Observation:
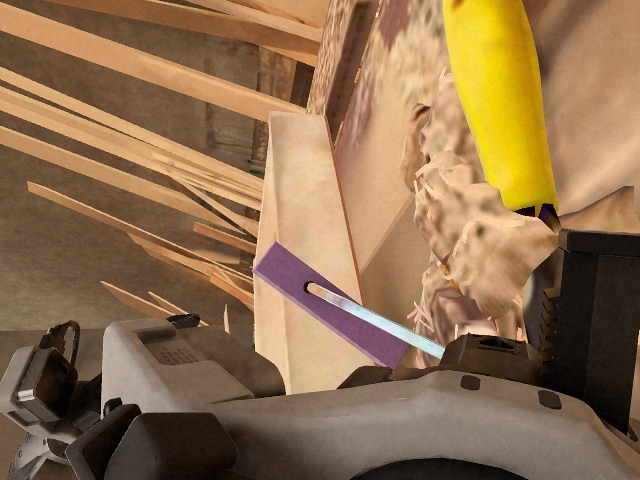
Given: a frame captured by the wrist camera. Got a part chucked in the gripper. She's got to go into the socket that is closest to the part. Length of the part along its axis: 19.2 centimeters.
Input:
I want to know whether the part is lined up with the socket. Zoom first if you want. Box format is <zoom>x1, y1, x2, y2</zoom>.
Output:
<zoom>270, 230, 370, 330</zoom>
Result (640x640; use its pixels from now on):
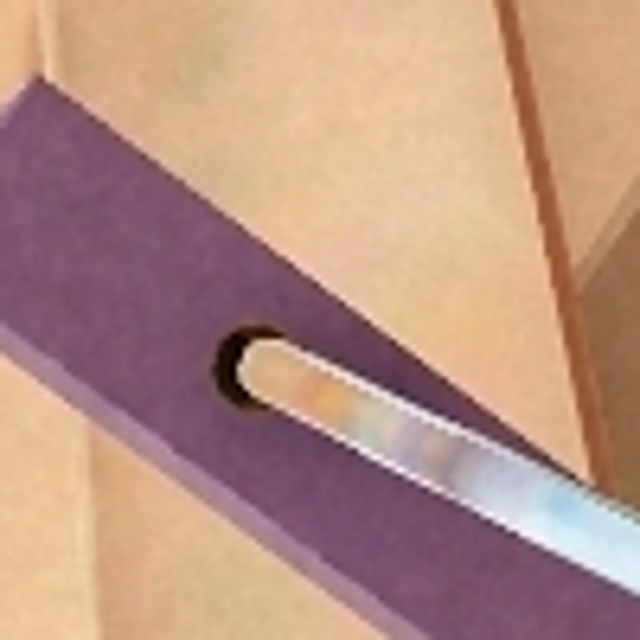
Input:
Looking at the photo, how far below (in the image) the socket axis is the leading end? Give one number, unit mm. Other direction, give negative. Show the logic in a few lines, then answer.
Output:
Leading end at [260, 364], socket at [255, 368]
Gap along the axis ≈ 1.0 mm
Pushed straight in, it lands at [258, 364]
Its miss has a component of 3.5 px toward the top of the picture
Scale that way ≈ 9.28 px/mm
Offset = 3.5 / 9.28 = 0.4 mm
Answer: -0.4
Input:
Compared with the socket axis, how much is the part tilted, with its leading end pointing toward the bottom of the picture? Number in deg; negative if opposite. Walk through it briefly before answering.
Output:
Leading end at [260, 364]
50 mm back along its center line: [472, 470]
If it were straight, that would be at [370, 357]
The difference has a component of 113.5 px toward the bottom of the picture
At about 11.12 px/mm, that's 113.5 / 11.12 = 10.2 mm
Its rear end leans asin(10.2 / 50) = 12° that way, so its leading end points toward the top of the picture
Answer: -12
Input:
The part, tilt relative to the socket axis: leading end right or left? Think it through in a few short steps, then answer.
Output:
Leading end at [260, 364]
50 mm back along its center line: [472, 470]
If it were straight, that would be at [370, 357]
The difference has a component of 108.0 px right
At about 10.67 px/mm, that's 108.0 / 10.67 = 10.1 mm
Its rear end leans asin(10.1 / 50) = 12° that way, so its leading end points left
Answer: Left
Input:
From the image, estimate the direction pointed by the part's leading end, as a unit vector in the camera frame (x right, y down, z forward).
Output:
[-0.41, -0.09, 0.91]
